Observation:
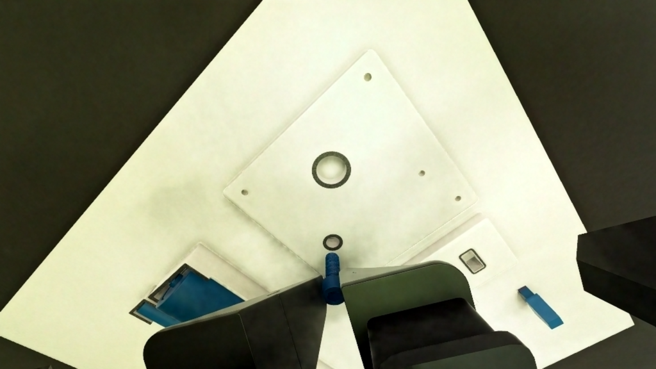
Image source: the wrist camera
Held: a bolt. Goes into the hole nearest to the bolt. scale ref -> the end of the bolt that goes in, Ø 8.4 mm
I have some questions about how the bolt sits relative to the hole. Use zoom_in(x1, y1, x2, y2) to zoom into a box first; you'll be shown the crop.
zoom_in(280, 210, 380, 310)
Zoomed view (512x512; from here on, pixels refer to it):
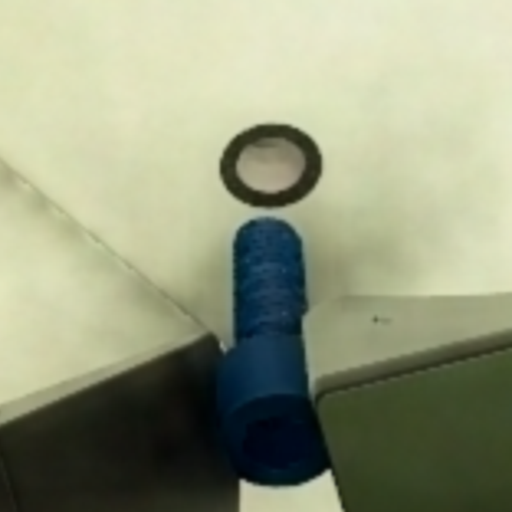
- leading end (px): x=267, y=243
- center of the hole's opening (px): x=271, y=166
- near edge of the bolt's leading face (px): x=264, y=215
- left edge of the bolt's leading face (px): x=232, y=246
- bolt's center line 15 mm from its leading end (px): x=274, y=337
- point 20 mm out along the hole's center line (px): x=283, y=278
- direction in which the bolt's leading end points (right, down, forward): [-0.03, -0.38, 0.92]
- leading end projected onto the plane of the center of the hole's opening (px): x=262, y=192
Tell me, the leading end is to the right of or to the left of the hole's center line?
left
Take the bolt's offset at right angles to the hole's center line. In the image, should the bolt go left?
No
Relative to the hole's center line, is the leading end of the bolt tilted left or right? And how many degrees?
0.7 degrees right
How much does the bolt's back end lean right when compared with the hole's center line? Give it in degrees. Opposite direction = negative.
-0.7
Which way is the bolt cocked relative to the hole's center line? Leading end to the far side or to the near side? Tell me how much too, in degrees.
0.1 degrees to the far side
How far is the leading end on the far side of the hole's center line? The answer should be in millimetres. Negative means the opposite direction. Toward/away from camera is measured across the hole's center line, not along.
3.8
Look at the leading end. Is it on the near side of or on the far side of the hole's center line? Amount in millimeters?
3.8 mm to the far side
